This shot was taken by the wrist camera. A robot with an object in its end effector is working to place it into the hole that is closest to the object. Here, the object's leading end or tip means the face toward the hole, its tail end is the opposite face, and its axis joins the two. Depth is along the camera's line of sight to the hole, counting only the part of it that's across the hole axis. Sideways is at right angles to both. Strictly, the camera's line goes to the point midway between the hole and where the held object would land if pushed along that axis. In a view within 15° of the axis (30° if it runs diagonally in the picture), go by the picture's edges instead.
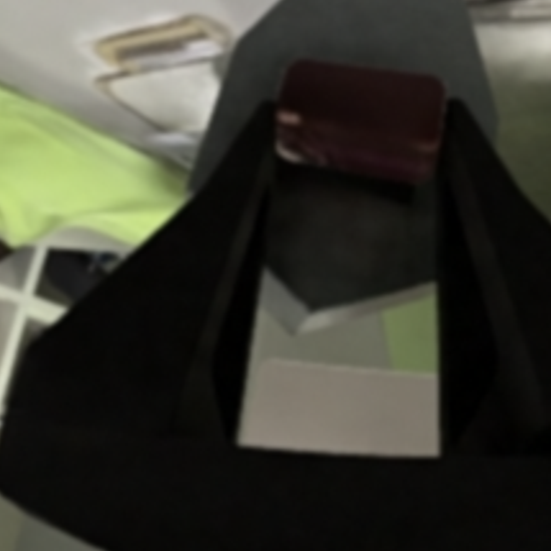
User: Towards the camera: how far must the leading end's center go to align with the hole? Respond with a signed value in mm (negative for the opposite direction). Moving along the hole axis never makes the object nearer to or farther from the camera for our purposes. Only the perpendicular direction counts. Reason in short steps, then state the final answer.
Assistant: Leading end at [358, 143], hole at [352, 152]
Gap along the axis ≈ 5.1 mm
Pushed straight in, it lands at [353, 151]
Its miss has a component of 1.6 px further from the camera
Scale that way ≈ 4.34 px/mm
Offset = 1.6 / 4.34 = 0.4 mm
Final answer: 0.4
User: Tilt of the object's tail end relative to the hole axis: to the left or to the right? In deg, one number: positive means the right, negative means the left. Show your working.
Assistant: Leading end at [358, 143]
20 mm back along its center line: [349, 101]
If it were straight, that would be at [380, 104]
The difference has a component of 27.9 px to the left
At about 5.48 px/mm, that's 27.9 / 5.48 = 5.1 mm
Its tail end leans asin(5.1 / 20) = 15° that way, so its leading end points to the right
Final answer: -15
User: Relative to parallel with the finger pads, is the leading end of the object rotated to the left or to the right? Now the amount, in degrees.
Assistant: right, 8°
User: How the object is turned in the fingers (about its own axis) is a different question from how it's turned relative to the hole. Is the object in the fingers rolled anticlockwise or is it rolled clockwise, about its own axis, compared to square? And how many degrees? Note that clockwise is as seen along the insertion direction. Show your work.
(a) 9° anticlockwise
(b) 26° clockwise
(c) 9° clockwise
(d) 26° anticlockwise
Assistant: Across its leading end, its midline runs from [285, 130] to [433, 155]
Square in the fingers, that would run from [283, 141] to [434, 143]
So it's rolled about 9° clockwise
Final answer: c
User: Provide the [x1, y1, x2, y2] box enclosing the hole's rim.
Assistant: [264, 96, 436, 209]
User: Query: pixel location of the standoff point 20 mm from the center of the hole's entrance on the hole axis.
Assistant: [373, 116]
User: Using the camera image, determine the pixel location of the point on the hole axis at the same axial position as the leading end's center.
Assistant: [357, 144]
